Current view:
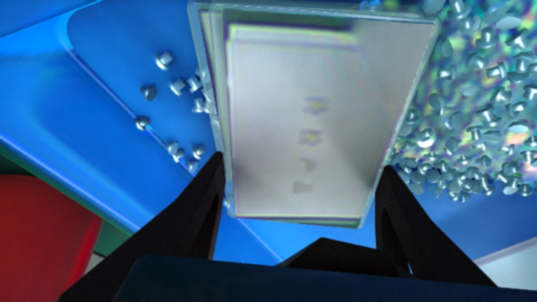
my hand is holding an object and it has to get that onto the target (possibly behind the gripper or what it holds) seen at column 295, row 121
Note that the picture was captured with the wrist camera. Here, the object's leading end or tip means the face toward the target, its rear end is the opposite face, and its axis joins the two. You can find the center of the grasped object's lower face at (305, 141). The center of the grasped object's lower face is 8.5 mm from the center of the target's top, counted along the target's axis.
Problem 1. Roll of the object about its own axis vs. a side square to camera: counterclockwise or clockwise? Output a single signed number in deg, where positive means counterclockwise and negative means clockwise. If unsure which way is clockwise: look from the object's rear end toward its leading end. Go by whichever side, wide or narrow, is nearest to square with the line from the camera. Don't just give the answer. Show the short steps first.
Across its leading end, its midline runs from (221, 134) to (391, 148)
Square to the camera, that would run from (221, 138) to (392, 144)
So it's rolled about 4° clockwise
=> -4
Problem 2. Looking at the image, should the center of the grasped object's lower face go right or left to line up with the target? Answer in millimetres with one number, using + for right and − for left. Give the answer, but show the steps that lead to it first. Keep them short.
Leading end at (305, 141), target at (295, 121)
Gap along the axis ≈ 8.5 mm
Pushed straight on, it lands at (306, 122)
Its miss has a component of 10.9 px right
Scale that way ≈ 2.78 px/mm
Offset = 10.9 / 2.78 = 3.9 mm
=> -3.9
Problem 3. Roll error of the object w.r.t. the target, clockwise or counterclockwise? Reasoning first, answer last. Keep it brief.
Across its leading end, its midline runs from (221, 134) to (391, 148)
Matched to the target, that would run from (221, 136) to (391, 146)
So it's rolled about 2° clockwise
=> Clockwise
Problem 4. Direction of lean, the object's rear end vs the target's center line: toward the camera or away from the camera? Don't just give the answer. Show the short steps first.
If it were straight, the object would be seen about 53° from end-on
It's seen about 46° from end-on
Its rear end leans 53 - 46 = 7° toward the camera, so its leading end points away from the camera
=> Toward
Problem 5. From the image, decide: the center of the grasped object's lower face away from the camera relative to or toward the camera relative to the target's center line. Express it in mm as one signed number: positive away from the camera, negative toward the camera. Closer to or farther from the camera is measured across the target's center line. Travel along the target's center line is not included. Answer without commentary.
0.3
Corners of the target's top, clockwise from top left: (182, 0), (428, 12), (362, 193), (222, 181)
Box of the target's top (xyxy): [182, 0, 428, 193]
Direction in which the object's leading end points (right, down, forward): [0.09, -0.74, 0.67]
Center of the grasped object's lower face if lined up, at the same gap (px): (294, 140)
